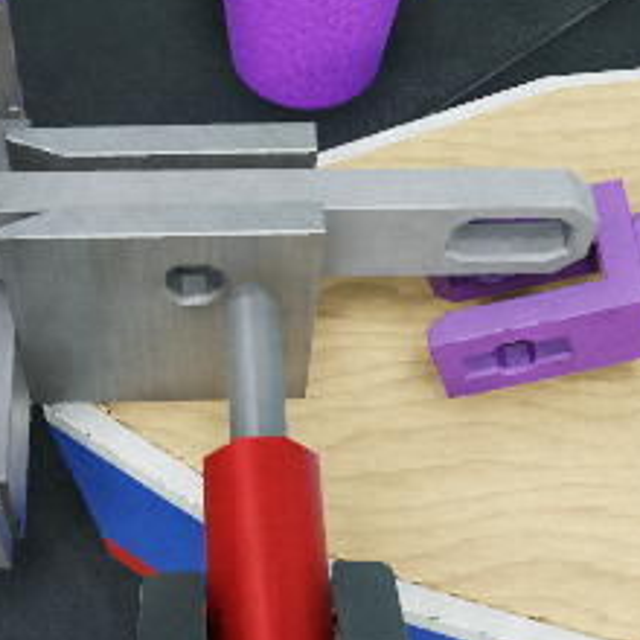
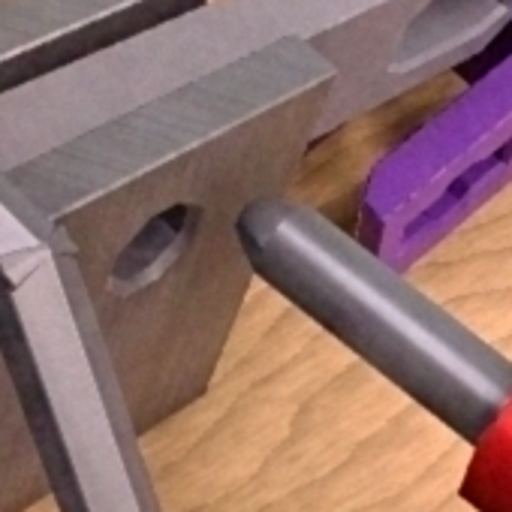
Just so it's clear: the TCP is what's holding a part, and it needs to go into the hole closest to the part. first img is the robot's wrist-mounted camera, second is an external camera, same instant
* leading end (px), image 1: x=249, y=289
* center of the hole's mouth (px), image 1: x=194, y=284
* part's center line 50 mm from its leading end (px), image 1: x=266, y=571
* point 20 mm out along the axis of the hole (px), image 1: x=196, y=394
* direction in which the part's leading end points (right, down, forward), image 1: [-0.03, -0.71, 0.70]
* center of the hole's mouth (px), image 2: x=155, y=247
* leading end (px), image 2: x=249, y=213
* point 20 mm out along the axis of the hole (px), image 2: x=306, y=393
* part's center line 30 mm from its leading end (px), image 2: x=491, y=403
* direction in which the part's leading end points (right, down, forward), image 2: [-0.75, -0.60, 0.28]
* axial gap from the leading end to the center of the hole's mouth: 3.0 mm
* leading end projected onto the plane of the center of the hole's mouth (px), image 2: x=227, y=192
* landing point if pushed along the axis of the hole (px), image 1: x=249, y=273
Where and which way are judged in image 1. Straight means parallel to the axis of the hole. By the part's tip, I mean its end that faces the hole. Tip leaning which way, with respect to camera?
Away from the camera.
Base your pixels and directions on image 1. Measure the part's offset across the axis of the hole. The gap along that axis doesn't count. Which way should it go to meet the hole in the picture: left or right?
Left
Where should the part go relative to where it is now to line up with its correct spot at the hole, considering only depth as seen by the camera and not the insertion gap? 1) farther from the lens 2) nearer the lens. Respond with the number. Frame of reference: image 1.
1
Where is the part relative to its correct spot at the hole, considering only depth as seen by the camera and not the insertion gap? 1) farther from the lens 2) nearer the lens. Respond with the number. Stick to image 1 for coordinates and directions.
2
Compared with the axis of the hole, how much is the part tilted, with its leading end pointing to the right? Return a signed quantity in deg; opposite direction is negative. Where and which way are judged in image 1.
-0.4
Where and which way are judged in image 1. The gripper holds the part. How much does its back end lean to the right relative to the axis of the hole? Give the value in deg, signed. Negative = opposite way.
+0.4
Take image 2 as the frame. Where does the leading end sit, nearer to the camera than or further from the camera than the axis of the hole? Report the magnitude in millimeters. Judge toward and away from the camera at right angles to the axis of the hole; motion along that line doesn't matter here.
further, 3.5 mm
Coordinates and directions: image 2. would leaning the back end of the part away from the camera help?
yes
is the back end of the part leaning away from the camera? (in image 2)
no
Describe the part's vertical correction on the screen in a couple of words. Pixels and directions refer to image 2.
Move it down
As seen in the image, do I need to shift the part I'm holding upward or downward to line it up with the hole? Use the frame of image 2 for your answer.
downward
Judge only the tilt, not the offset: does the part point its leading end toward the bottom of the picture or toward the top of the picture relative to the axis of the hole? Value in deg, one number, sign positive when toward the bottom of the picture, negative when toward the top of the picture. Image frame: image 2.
+4.9
